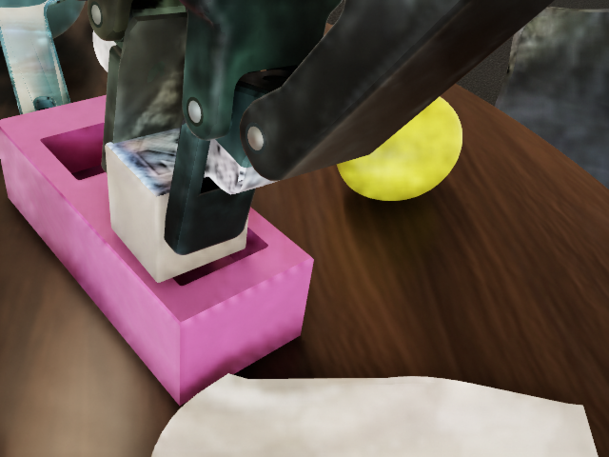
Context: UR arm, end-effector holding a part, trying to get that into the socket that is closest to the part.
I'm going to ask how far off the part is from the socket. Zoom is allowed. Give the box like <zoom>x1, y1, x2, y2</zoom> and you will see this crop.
<zoom>20, 147, 330, 457</zoom>
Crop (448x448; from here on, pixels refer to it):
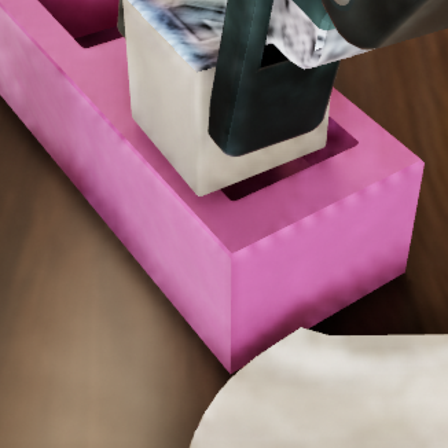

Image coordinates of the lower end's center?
(229, 133)

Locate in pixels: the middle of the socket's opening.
(257, 131)

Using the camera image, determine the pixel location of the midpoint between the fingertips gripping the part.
(218, 80)

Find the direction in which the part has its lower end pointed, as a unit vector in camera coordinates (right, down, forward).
[-0.14, 0.78, 0.61]

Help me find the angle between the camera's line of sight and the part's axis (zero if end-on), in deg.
51

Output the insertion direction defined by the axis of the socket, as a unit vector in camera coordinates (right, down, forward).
[-0.12, 0.78, 0.61]

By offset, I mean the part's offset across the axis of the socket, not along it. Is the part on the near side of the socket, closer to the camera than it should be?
Yes

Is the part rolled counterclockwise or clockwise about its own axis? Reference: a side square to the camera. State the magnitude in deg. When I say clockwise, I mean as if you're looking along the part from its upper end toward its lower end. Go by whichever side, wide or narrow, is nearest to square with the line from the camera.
32 deg counterclockwise

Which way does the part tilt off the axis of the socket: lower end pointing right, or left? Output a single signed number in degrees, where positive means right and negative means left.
-1
